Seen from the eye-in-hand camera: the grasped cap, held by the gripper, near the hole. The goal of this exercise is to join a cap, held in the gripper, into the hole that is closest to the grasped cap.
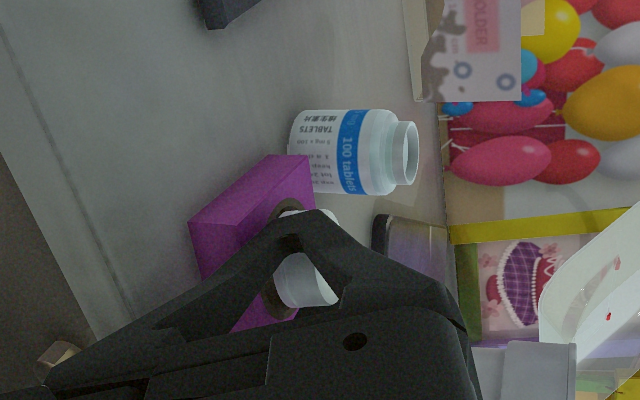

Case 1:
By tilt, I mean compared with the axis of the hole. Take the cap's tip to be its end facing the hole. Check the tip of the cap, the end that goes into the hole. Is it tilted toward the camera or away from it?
Toward the camera
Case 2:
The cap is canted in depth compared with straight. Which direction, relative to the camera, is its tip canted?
Toward the camera
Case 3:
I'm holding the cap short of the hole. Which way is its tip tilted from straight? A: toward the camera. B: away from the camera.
A
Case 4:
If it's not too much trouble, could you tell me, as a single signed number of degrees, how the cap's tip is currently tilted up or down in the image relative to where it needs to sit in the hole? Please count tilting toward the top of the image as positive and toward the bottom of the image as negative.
-7.9°
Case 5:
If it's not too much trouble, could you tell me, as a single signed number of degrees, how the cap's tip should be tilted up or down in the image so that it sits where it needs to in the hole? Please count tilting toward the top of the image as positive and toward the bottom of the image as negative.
+7.9°
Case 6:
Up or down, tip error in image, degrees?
Down 7.9°
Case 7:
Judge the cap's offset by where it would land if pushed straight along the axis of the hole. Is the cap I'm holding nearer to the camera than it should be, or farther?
It's nearer than it should be.
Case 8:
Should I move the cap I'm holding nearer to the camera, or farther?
I should move it farther.
